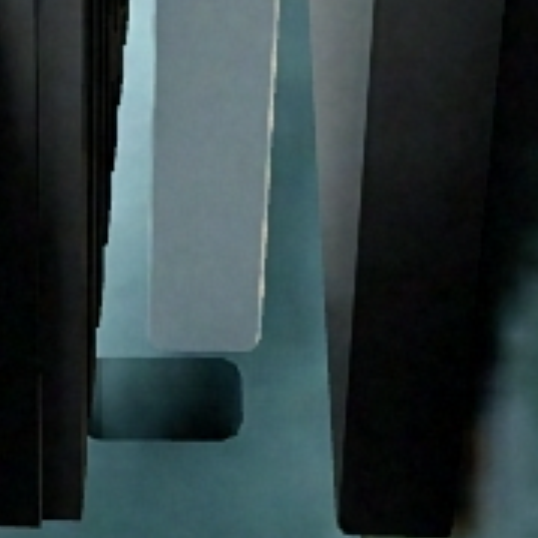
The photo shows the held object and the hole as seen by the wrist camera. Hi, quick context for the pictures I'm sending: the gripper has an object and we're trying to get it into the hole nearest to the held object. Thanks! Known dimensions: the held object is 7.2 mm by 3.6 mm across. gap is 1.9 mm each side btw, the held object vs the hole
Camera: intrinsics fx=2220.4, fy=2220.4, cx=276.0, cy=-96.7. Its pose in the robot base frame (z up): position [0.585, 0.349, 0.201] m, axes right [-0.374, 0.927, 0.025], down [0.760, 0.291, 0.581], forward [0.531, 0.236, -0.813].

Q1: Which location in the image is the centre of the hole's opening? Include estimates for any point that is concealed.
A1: x=160, y=397

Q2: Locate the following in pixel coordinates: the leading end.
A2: x=203, y=336

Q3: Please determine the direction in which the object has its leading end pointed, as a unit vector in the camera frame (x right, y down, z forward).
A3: [-0.04, 0.83, 0.56]

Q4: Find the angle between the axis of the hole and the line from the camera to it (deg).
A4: 41.9

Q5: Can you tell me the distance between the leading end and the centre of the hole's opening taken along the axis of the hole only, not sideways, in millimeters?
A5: 8.1

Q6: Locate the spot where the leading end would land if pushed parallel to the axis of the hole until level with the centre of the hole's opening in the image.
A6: x=200, y=422

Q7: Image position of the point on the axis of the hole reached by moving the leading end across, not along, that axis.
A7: x=162, y=311

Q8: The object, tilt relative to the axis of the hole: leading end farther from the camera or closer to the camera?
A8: closer

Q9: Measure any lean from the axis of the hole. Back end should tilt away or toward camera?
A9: toward

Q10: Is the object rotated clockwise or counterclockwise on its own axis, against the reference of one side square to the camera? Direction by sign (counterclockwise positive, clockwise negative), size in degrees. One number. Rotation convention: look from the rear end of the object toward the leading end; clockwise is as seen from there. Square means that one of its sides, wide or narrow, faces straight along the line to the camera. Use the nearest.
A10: 1.0

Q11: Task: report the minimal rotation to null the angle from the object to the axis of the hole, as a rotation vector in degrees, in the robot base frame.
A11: [-1, 2, 0]

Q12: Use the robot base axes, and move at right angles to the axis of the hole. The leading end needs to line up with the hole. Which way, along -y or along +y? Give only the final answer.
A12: -y

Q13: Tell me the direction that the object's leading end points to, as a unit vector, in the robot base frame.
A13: [0.94, 0.33, 0.03]

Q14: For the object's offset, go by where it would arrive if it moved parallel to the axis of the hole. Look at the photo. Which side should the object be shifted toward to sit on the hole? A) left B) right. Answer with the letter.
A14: A

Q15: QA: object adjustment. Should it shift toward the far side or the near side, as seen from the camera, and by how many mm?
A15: Far side, 2.0 mm

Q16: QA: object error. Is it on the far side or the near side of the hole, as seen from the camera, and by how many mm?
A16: Near side, 2.0 mm
